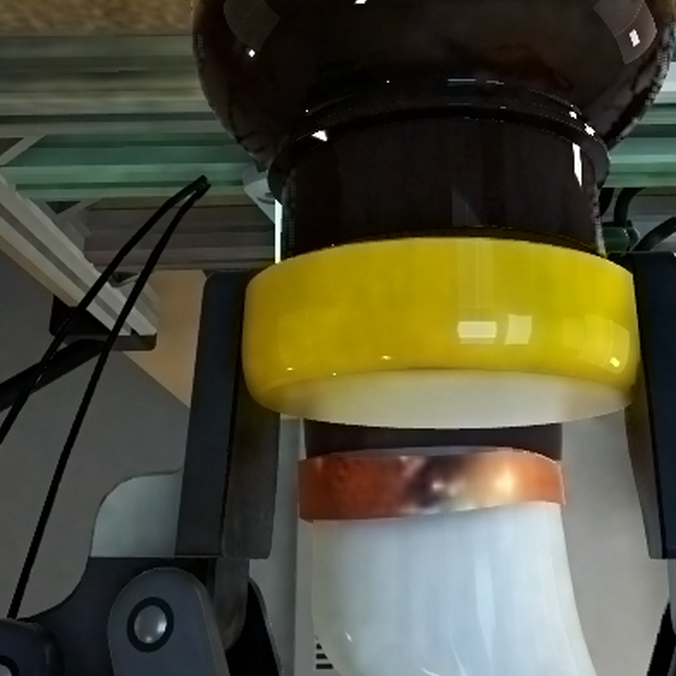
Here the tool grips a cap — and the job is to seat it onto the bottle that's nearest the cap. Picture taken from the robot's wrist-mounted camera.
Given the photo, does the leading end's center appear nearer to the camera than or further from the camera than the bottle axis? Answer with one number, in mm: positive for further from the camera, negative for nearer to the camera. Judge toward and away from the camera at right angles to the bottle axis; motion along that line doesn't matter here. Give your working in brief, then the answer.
Leading end at (441, 299), bottle at (442, 283)
Gap along the axis ≈ 3.5 mm
Pushed straight on, it lands at (440, 276)
Its miss has a component of 7.4 px nearer to the camera
Scale that way ≈ 1.92 px/mm
Offset = 7.4 / 1.92 = 3.9 mm
So: -3.9
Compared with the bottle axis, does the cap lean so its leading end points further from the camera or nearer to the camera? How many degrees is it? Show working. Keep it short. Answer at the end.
Leading end at (441, 299)
10 mm back along its center line: (442, 369)
If it were straight, that would be at (444, 368)
The difference has a component of 0.0 px further from the camera
At about 1.39 px/mm, that's 0.0 / 1.39 = 0.0 mm
Its rear end leans asin(0.0 / 10) = 0° that way
So: 0°
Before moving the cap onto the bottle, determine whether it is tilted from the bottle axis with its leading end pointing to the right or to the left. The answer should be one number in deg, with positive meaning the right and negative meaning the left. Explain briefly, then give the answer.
Leading end at (441, 299)
10 mm back along its center line: (442, 369)
If it were straight, that would be at (444, 368)
The difference has a component of 2.2 px to the left
At about 7.11 px/mm, that's 2.2 / 7.11 = 0.3 mm
Its rear end leans asin(0.3 / 10) = 2° that way, so its leading end points to the right
So: 2
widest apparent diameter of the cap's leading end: 395 px
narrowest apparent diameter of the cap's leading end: 106 px
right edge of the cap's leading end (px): (638, 297)
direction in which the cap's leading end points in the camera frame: [0.01, -0.91, 0.42]
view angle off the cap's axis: 75°
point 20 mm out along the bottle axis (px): (448, 420)
